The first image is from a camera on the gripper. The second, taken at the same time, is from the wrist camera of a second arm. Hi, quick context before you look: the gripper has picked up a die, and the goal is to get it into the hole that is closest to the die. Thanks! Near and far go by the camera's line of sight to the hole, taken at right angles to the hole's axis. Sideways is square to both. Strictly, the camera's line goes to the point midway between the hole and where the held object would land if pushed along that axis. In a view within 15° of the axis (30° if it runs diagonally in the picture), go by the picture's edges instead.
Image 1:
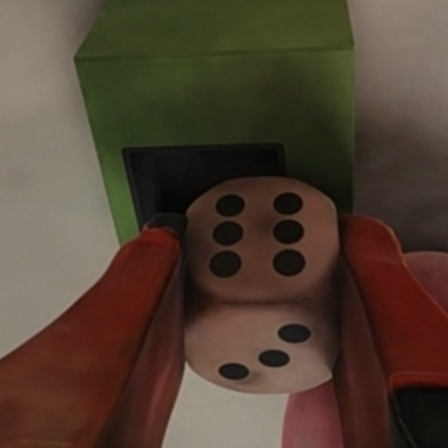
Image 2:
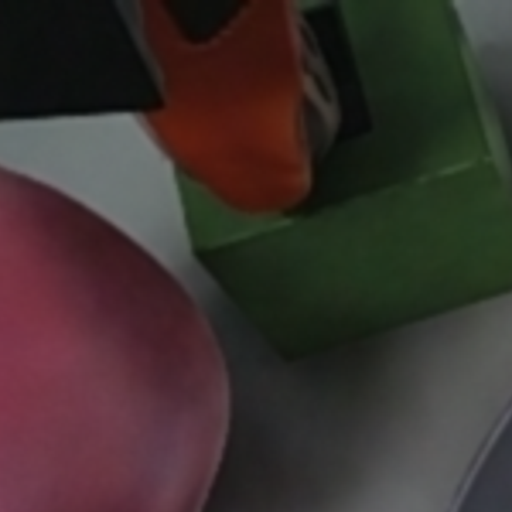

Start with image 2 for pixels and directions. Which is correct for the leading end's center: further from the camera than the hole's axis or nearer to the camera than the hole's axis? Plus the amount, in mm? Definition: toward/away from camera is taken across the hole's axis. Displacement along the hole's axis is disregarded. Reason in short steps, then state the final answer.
Image 2: leading end at (271, 125), hole at (274, 89)
Image 1: leading end at (265, 224), hole at (210, 209)
Let g be the gap along the axis, d the offset away from image 2's camera, and s the offset to the right in image 2
s ≈ -4.1 mm
In image 2 it looks -4.3 mm out along the axis: 0.77 g + 0.64 d + 0.01 s = -4.3
In image 1 it looks 11.4 mm across the axis (right is positive): -0.87 d - 0.49 s = 11.4
Solving: g = 3.4 mm, d = -10.8 mm
So: 10.8 mm nearer
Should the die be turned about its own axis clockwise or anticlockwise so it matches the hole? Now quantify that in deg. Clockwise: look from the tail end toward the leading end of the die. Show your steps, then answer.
Across its leading end, its midline runs from (206, 154) to (338, 95)
Matched to the hole, that would run from (206, 154) to (338, 95)
So it's rolled about 0°
So: 0°
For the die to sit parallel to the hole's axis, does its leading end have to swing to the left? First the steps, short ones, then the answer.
Leading end at (271, 125)
10 mm back along its center line: (236, 83)
If it were straight, that would be at (242, 80)
The difference has a component of 6.3 px to the left
At about 5.48 px/mm, that's 6.3 / 5.48 = 1.1 mm
Its tail end leans asin(1.1 / 10) = 6° that way, so its leading end points to the right
So: yes
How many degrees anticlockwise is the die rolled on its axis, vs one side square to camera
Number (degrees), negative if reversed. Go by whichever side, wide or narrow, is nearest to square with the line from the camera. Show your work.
Across its leading end, its midline runs from (206, 154) to (338, 95)
Square to the camera, that would run from (216, 175) to (327, 75)
So it's rolled about 22° clockwise
So: -22
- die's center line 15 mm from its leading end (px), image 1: (264, 288)
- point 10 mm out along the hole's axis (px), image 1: (205, 245)
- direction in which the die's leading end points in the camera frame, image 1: [0.04, -0.58, 0.81]
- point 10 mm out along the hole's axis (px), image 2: (245, 44)
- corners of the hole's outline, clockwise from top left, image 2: (185, 52), (333, 5), (366, 128), (214, 176)
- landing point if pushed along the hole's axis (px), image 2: (281, 139)
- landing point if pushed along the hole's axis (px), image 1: (266, 212)
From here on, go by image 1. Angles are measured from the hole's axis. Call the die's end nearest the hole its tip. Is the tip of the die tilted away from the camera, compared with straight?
No
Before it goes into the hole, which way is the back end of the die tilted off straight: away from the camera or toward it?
The back end is tilted 6° away from the camera.
